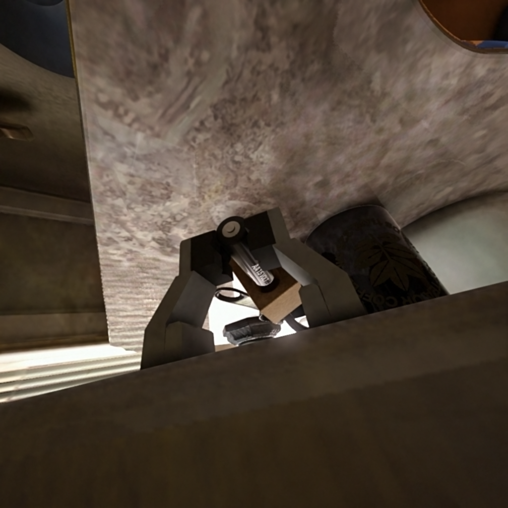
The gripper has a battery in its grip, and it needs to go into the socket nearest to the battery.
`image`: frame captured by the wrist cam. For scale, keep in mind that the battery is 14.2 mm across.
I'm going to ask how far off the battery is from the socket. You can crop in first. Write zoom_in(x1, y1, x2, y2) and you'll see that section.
zoom_in(200, 210, 300, 310)
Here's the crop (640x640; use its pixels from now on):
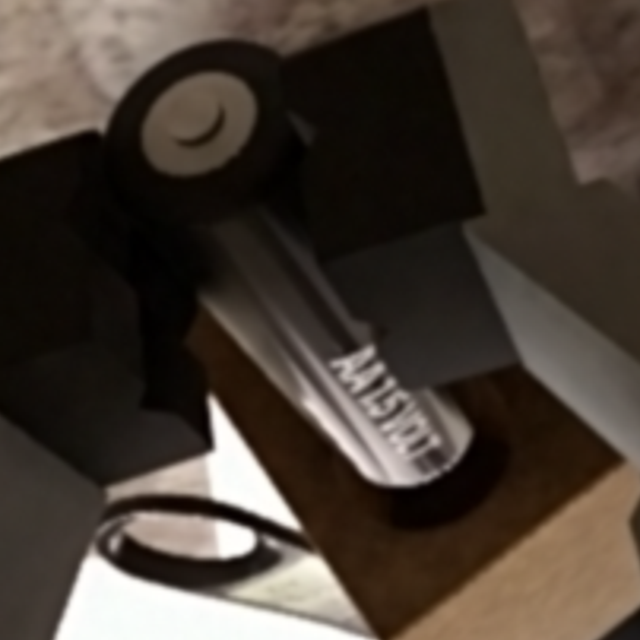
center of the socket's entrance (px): (420, 440)
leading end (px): (406, 416)
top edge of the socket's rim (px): (417, 357)
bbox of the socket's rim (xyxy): [332, 356, 511, 530]
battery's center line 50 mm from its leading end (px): (194, 118)
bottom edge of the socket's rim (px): (422, 530)
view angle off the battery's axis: 27°
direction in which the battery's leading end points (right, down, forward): [0.30, 0.46, 0.84]
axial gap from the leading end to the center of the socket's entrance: 2.3 mm
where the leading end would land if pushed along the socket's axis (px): (412, 425)
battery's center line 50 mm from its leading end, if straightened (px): (202, 115)

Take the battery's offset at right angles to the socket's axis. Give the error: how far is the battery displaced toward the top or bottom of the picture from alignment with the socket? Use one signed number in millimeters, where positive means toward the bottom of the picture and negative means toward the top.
-1.7 mm

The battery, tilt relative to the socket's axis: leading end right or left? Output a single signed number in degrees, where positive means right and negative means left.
1
